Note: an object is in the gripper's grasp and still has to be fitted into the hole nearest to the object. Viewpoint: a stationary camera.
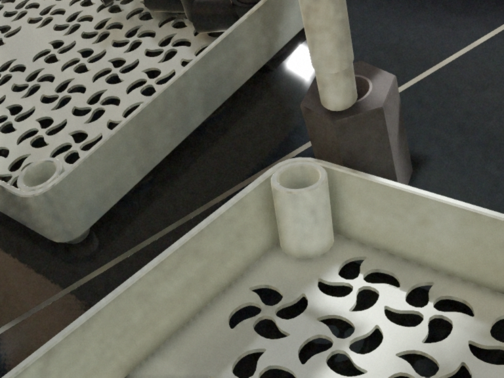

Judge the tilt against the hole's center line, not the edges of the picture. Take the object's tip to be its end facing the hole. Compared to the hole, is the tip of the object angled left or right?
Left.
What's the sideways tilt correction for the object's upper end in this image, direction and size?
Left, 3.1°
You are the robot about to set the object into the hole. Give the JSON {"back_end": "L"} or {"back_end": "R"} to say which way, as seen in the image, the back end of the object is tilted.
{"back_end": "R"}
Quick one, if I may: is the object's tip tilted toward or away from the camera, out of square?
Away
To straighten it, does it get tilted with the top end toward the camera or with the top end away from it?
Top away
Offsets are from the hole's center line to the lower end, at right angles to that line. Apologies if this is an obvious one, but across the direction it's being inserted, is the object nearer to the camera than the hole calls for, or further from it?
nearer
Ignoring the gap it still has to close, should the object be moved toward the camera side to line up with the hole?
No
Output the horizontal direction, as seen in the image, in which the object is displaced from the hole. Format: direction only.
left
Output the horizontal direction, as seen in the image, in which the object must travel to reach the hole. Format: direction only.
right
